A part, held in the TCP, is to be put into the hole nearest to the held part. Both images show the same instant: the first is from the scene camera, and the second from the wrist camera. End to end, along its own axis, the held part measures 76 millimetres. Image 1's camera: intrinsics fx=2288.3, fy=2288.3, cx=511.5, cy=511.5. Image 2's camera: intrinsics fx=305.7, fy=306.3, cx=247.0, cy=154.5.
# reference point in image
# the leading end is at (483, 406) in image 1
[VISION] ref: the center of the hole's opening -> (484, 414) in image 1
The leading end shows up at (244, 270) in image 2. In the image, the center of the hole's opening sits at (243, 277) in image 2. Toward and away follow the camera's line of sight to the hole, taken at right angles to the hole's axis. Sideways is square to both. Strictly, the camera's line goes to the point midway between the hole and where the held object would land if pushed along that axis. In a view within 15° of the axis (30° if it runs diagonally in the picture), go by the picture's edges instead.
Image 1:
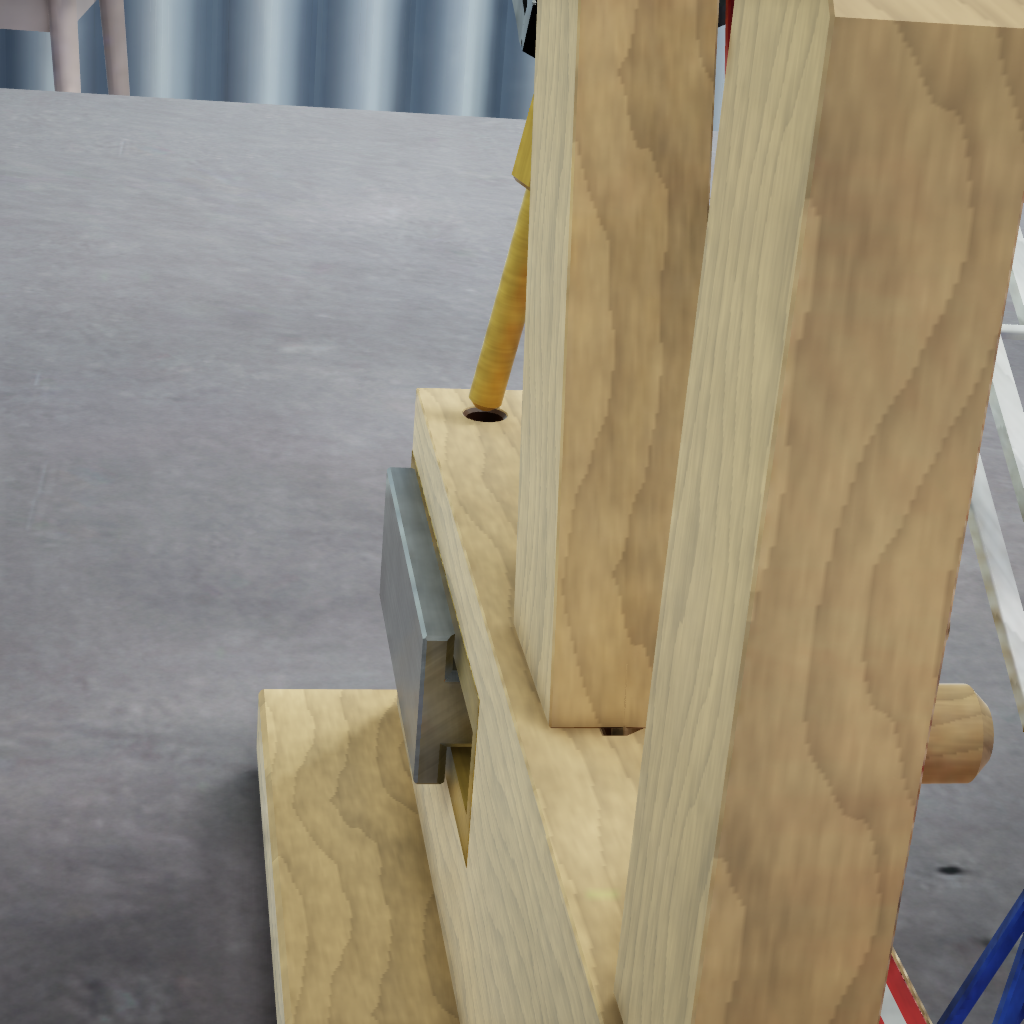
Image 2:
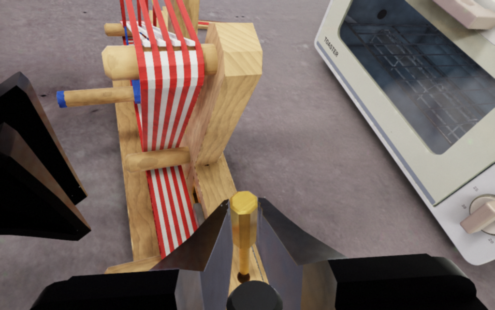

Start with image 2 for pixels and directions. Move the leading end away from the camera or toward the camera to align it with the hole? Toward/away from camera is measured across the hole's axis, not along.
Toward
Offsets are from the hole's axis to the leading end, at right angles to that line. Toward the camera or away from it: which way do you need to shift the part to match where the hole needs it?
Toward
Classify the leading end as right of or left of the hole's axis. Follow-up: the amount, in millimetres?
Left, 2 mm
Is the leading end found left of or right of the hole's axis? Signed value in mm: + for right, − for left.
-2
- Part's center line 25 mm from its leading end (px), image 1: (519, 277)
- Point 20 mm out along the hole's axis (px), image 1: (493, 305)
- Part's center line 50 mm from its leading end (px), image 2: (243, 230)
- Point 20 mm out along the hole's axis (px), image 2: (250, 265)
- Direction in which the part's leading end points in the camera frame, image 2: [0.00, 0.67, 0.75]
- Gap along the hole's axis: 2 mm
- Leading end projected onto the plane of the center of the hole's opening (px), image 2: (243, 271)
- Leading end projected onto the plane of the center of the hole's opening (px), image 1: (482, 419)
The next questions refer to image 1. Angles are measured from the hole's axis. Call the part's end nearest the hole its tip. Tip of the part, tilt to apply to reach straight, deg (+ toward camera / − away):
5°
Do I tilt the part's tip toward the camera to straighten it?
Yes.
